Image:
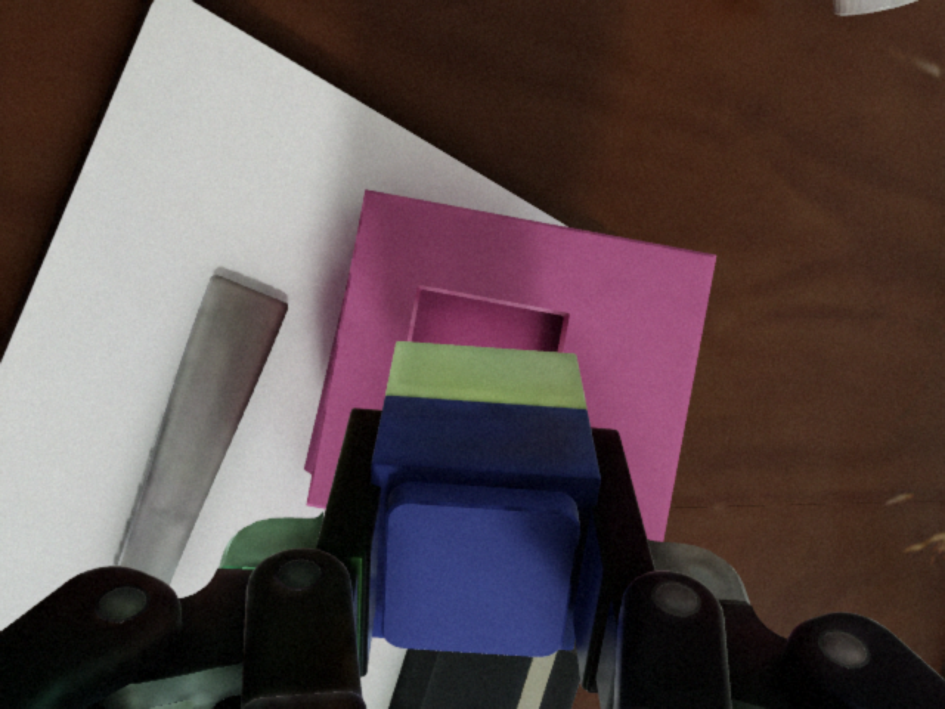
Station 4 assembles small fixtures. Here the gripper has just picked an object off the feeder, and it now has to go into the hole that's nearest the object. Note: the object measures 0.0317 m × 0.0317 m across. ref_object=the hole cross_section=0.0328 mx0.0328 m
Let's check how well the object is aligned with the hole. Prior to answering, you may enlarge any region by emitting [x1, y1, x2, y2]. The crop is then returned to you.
[270, 219, 760, 709]
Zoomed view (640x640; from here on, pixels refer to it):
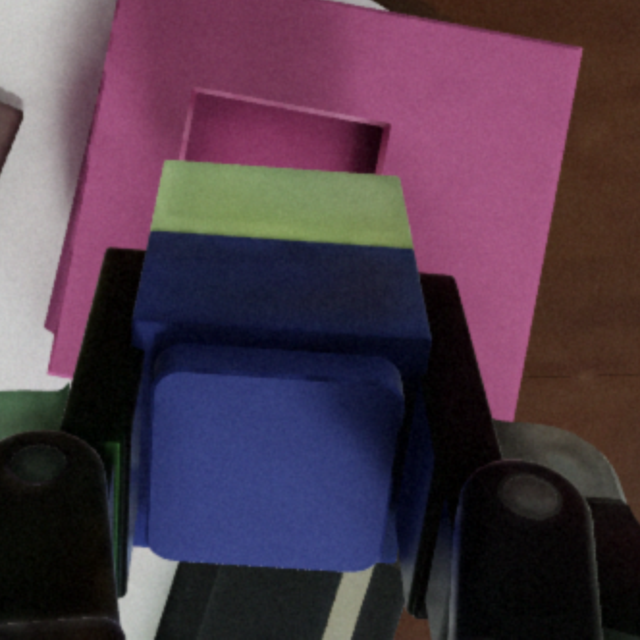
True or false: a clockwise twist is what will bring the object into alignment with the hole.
True
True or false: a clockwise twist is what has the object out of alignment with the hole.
False
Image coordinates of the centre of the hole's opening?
x=273, y=204
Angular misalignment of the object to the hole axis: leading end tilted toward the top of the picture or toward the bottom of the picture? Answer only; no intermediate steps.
Up
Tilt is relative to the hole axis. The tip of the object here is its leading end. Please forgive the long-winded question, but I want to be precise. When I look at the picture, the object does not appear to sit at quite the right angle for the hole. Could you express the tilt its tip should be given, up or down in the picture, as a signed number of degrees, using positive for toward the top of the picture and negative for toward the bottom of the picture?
-26.5°
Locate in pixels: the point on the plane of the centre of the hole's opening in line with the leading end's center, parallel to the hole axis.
x=272, y=256
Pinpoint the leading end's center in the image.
x=273, y=268
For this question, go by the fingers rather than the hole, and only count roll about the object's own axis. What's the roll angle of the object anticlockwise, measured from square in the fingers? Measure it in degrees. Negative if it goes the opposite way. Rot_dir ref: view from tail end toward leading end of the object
+1.1
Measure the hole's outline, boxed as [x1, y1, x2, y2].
[155, 86, 391, 322]
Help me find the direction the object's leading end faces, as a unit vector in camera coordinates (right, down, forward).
[0.01, -0.44, 0.90]
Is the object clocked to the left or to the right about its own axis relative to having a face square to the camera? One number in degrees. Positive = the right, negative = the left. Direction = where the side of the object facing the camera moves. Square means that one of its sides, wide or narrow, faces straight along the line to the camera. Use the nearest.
+3.7
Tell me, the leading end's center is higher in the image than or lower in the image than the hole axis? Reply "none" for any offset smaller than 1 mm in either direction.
Lower
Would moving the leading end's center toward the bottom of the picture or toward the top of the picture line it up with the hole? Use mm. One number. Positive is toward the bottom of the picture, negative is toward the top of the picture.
-8
